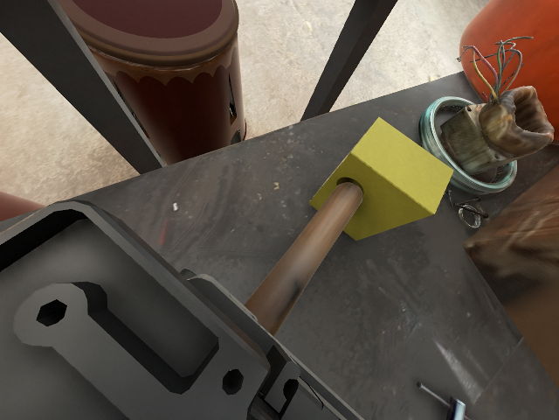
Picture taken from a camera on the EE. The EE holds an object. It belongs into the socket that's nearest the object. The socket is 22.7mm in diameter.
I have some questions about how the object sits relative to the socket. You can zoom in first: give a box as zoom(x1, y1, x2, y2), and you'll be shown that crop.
zoom(280, 160, 390, 270)
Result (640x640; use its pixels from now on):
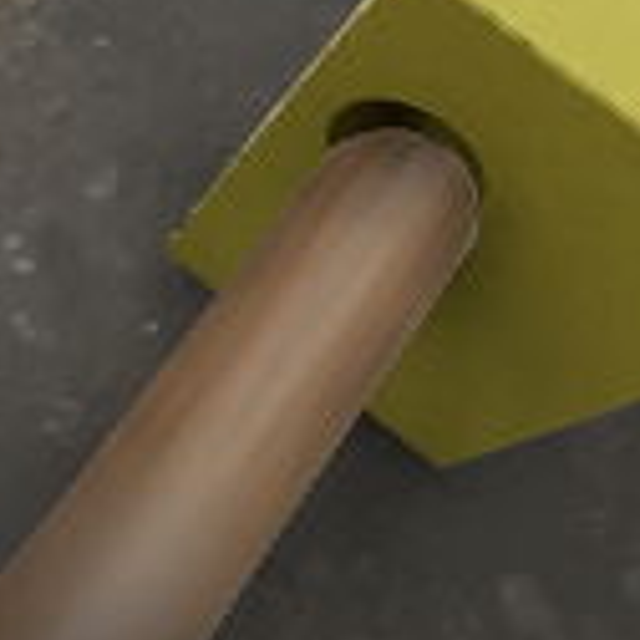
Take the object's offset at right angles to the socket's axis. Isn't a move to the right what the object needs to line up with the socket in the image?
No
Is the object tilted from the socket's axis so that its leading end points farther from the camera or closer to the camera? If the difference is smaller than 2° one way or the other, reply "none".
Farther
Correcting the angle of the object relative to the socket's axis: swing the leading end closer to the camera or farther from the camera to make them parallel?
Closer
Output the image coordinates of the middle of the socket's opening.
(402, 164)
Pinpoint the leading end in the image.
(412, 178)
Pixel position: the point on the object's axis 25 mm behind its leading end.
(323, 301)
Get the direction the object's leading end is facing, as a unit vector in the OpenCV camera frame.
[0.61, -0.66, 0.44]
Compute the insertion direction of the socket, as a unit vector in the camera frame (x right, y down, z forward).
[0.61, -0.71, 0.36]
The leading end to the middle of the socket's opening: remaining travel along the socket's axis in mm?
1.2 mm
